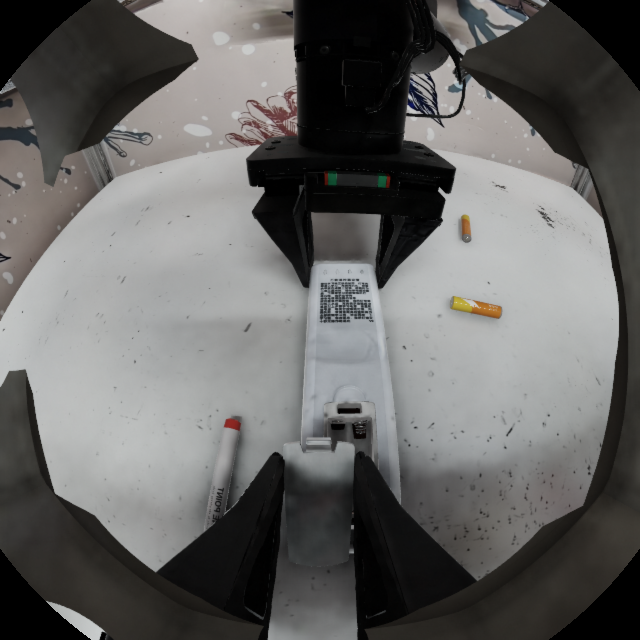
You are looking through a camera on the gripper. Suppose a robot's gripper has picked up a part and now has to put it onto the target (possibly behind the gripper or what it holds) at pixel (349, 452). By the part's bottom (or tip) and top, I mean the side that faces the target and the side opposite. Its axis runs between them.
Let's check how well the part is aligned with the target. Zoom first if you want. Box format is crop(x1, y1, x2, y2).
crop(140, 290, 480, 630)
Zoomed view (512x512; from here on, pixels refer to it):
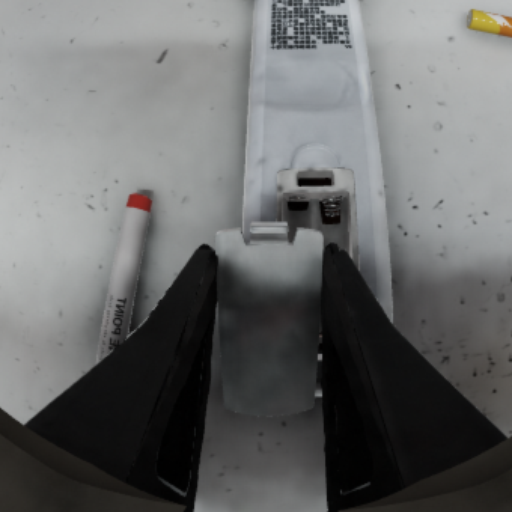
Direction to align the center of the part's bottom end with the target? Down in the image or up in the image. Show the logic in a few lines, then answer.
Bottom at (268, 224), target at (314, 244)
Gap along the axis ≈ 25.1 mm
Pushed straight on, it lands at (271, 239)
Its miss has a component of 5.8 px up in the image
Scale that way ≈ 3.1 px/mm
Offset = 5.8 / 3.1 = 1.9 mm
Answer: down
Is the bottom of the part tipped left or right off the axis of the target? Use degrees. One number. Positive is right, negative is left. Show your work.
Bottom at (268, 224)
10 mm back along its center line: (269, 238)
If it were straight, that would be at (267, 216)
The difference has a component of 1.6 px right
At about 4.4 px/mm, that's 1.6 / 4.4 = 0.4 mm
Its top leans asin(0.4 / 10) = 2° that way, so its bottom points left
Answer: -2
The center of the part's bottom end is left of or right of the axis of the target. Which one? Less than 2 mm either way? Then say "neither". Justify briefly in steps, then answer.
Bottom at (268, 224), target at (314, 244)
Gap along the axis ≈ 25.1 mm
Pushed straight on, it lands at (271, 239)
Its miss has a component of 43.7 px left
Scale that way ≈ 3.26 px/mm
Offset = 43.7 / 3.26 = 13.4 mm
Answer: left
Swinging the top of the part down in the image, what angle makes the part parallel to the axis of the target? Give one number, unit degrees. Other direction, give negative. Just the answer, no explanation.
-31
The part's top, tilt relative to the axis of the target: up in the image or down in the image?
down
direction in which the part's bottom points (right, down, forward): [-0.02, 0.09, 1.00]
